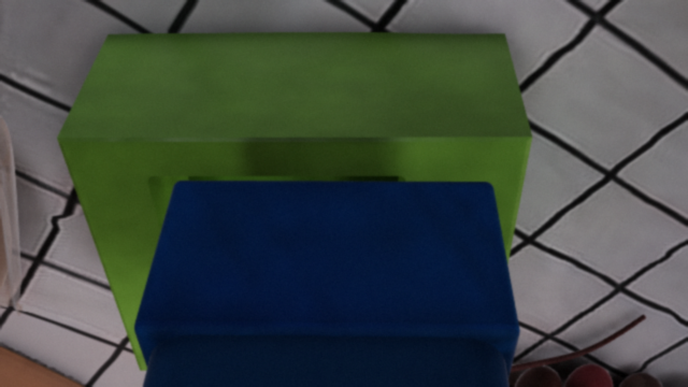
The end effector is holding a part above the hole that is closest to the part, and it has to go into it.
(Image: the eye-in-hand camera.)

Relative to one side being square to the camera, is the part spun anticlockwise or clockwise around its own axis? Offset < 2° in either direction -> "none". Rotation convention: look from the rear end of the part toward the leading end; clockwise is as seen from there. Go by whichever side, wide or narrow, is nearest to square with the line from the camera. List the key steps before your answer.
Across its leading end, its midline runs from (197, 280) to (476, 282)
Square to the camera, that would run from (196, 276) to (475, 287)
So it's rolled about 3° anticlockwise
Answer: anticlockwise
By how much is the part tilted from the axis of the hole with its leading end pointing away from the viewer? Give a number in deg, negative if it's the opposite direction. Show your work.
If it were straight, the part would be seen about 49° from end-on
It's seen about 50° from end-on
Its rear end leans 50 - 49 = 1° away from the viewer, so its leading end points toward the viewer
Answer: -1
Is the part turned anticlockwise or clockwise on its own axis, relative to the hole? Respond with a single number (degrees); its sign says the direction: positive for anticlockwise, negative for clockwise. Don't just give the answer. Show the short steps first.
Across its leading end, its midline runs from (197, 280) to (476, 282)
Matched to the hole, that would run from (197, 281) to (476, 282)
So it's rolled about 0°
Answer: 0
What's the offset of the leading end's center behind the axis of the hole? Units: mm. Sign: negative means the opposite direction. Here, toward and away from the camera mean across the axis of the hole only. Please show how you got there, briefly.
Leading end at (336, 281), hole at (285, 263)
Gap along the axis ≈ 29.1 mm
Pushed straight in, it lands at (339, 195)
Its miss has a component of 72.5 px toward the viewer
Scale that way ≈ 2.61 px/mm
Offset = 72.5 / 2.61 = 27.8 mm
Answer: -27.8
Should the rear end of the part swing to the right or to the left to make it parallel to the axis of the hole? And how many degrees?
0°
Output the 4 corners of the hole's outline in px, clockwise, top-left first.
(146, 176), (406, 176), (398, 335), (188, 334)
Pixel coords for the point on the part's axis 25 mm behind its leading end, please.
(332, 376)
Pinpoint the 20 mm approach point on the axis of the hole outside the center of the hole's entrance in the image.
(278, 321)
